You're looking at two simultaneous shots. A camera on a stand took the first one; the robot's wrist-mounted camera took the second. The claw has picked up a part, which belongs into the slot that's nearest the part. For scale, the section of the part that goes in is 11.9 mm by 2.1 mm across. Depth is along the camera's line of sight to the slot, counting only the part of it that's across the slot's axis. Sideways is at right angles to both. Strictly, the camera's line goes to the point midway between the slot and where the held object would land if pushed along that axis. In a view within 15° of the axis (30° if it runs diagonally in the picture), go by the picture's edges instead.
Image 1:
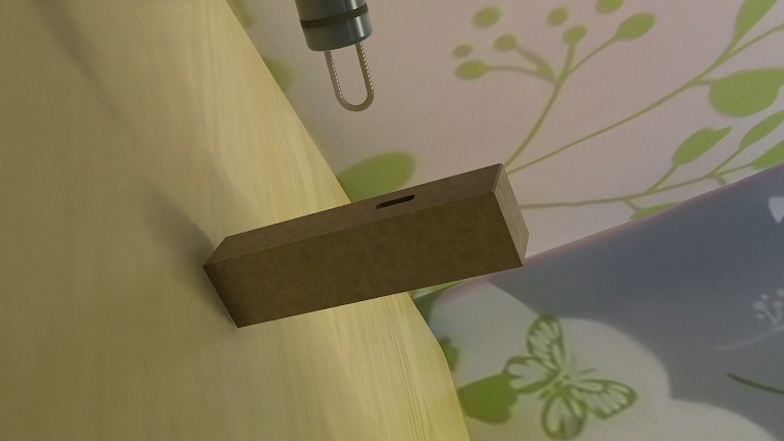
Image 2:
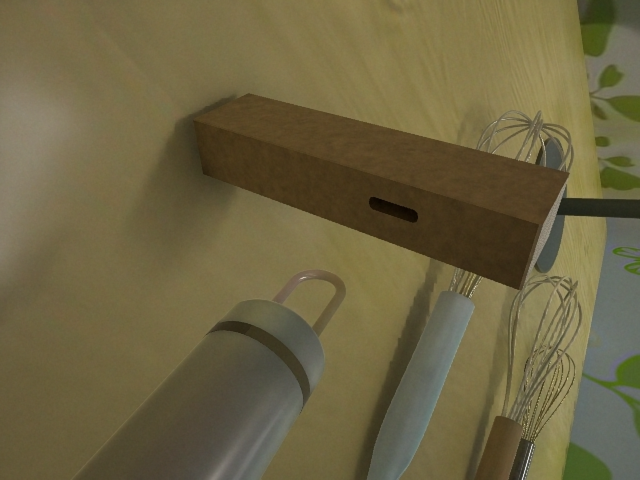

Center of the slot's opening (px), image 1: (394, 201)
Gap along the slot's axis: 30 mm
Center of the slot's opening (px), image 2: (392, 209)
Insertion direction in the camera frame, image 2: [0.56, -0.51, 0.66]
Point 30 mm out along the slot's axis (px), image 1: (355, 114)
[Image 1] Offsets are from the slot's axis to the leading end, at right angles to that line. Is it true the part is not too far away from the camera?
No
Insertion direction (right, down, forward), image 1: [0.38, 0.84, 0.39]
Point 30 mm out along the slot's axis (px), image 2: (325, 277)
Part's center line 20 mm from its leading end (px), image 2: (279, 337)
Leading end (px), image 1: (359, 111)
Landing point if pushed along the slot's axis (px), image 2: (395, 204)
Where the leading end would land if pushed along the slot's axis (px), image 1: (398, 198)
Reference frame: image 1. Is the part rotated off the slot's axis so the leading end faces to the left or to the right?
Left
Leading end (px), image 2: (328, 272)
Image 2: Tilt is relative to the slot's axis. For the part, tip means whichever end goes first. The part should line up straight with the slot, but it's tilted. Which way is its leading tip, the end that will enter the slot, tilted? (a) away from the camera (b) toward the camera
a
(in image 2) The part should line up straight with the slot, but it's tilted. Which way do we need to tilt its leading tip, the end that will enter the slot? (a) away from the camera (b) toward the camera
b
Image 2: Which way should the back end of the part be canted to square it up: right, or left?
It should be canted left.
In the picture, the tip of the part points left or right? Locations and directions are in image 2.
left
